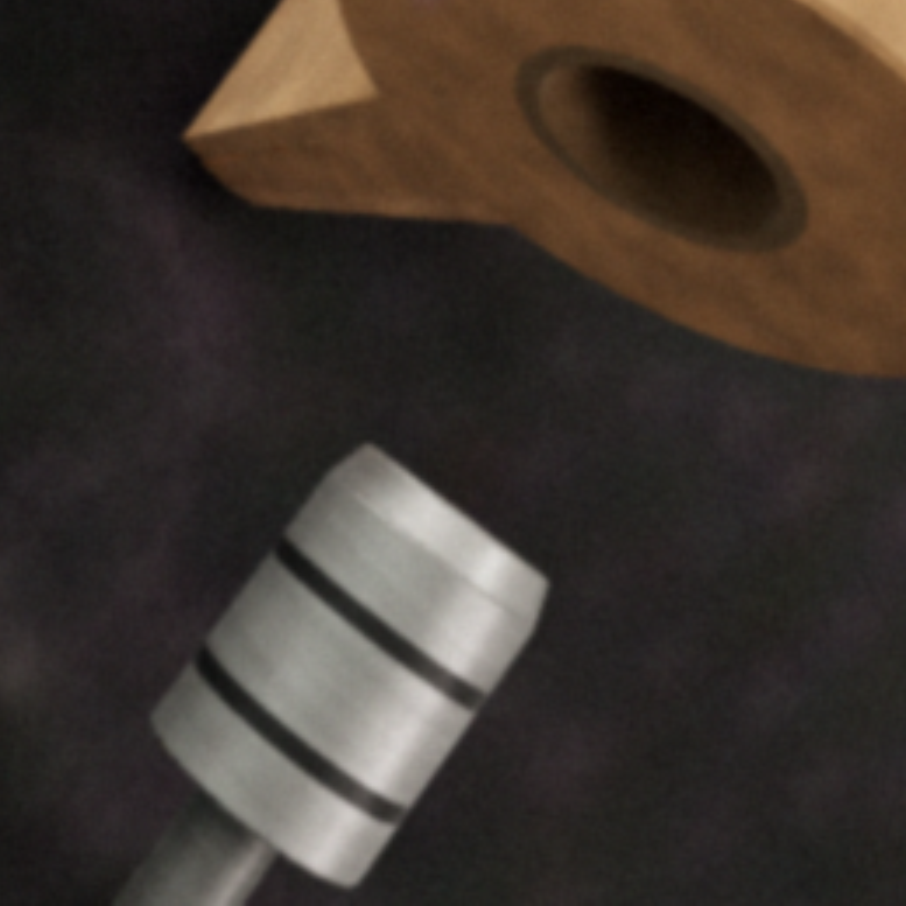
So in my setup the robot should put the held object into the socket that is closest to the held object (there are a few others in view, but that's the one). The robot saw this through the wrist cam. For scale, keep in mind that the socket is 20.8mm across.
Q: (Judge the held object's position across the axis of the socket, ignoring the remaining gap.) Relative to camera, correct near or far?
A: Near
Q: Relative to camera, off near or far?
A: Far
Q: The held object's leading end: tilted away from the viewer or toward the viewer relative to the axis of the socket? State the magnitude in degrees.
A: toward, 14 degrees
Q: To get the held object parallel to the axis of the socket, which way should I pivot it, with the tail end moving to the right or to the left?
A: right
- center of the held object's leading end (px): (457, 510)
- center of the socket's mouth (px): (656, 152)
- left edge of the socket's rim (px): (540, 85)
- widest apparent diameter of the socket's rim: 272 px
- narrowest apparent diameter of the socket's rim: 119 px
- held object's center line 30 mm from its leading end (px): (197, 875)
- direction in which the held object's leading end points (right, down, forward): [0.60, -0.78, 0.18]
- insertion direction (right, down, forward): [0.51, -0.74, 0.43]
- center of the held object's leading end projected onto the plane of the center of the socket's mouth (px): (657, 166)
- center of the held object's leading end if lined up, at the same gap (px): (454, 500)
